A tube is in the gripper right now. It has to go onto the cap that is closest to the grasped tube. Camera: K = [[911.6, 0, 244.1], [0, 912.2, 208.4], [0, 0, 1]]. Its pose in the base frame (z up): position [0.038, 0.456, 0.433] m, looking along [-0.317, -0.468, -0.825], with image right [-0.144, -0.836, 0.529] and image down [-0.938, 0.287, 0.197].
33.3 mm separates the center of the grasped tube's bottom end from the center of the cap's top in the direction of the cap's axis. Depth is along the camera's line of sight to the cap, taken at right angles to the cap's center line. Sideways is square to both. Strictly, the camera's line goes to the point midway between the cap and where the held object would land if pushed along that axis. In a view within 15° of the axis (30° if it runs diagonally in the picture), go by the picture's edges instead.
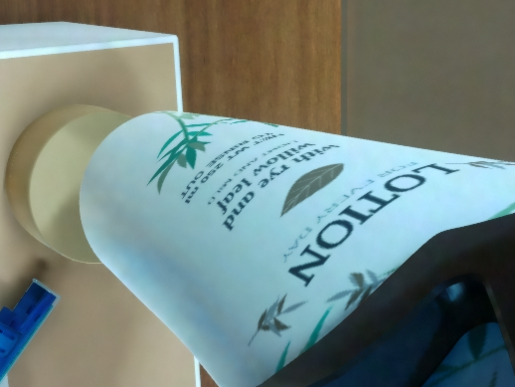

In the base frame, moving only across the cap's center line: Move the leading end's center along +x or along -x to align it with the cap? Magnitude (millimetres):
2 mm -x
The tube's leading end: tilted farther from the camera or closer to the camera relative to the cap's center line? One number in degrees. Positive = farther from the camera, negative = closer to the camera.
9
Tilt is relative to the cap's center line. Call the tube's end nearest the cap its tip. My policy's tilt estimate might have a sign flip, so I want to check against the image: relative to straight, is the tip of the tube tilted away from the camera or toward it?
The tip is tilted away from the camera.
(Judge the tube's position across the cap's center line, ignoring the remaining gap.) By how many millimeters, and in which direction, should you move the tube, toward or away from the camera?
2 mm toward the camera
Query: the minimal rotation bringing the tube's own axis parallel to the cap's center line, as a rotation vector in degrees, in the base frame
[7, -6, 0]
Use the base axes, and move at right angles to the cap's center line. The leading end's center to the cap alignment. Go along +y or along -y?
+y
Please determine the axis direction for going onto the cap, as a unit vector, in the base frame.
[0.00, 0.00, -1.00]
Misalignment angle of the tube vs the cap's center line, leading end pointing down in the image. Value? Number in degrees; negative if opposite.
0
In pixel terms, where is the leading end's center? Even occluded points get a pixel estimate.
[164, 199]
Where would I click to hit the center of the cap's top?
[103, 189]
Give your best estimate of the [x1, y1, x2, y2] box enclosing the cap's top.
[28, 111, 172, 264]
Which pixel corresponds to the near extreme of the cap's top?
[35, 159]
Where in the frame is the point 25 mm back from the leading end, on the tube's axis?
[197, 211]
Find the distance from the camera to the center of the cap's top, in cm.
27.9 cm
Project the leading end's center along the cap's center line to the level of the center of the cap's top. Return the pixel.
[114, 178]
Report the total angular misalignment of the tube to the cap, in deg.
9
